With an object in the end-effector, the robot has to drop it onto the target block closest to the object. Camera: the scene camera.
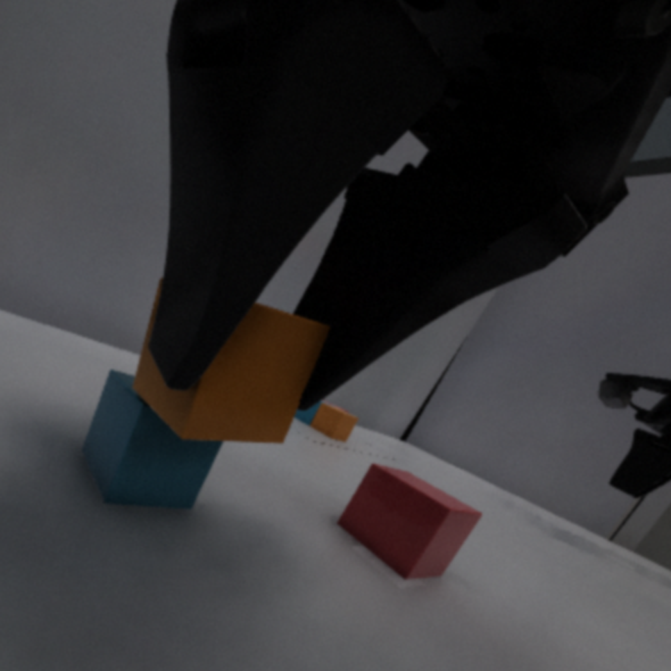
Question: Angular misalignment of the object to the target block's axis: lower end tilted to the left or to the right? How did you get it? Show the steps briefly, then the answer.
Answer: Lower end at (203, 414)
20 mm back along its center line: (221, 360)
If it were straight, that would be at (227, 361)
The difference has a component of 6.1 px to the left
At about 3.0 px/mm, that's 6.1 / 3.0 = 2.0 mm
Its tail end leans asin(2.0 / 20) = 6° that way, so its lower end points to the right
=> right

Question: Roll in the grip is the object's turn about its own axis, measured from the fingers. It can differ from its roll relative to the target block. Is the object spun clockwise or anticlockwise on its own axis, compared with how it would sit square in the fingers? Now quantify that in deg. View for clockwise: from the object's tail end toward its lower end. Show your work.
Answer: Across its lower end, its midline runs from (152, 410) to (246, 418)
Square in the fingers, that would run from (151, 409) to (247, 419)
So it's rolled about 1° anticlockwise
=> anticlockwise, 1°

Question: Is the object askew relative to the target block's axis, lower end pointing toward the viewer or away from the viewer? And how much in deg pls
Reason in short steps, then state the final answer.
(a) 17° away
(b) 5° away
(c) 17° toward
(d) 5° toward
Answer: If it were straight, the object would be seen about 77° from end-on
It's seen about 72° from end-on
Its tail end leans 77 - 72 = 5° toward the viewer, so its lower end points away from the viewer
=> b
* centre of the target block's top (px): (168, 396)
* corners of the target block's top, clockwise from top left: (109, 368), (185, 390), (232, 426), (142, 404)
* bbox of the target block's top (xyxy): [109, 368, 232, 426]
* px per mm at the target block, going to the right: 2.4
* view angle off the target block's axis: 78°
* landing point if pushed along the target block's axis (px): (199, 423)
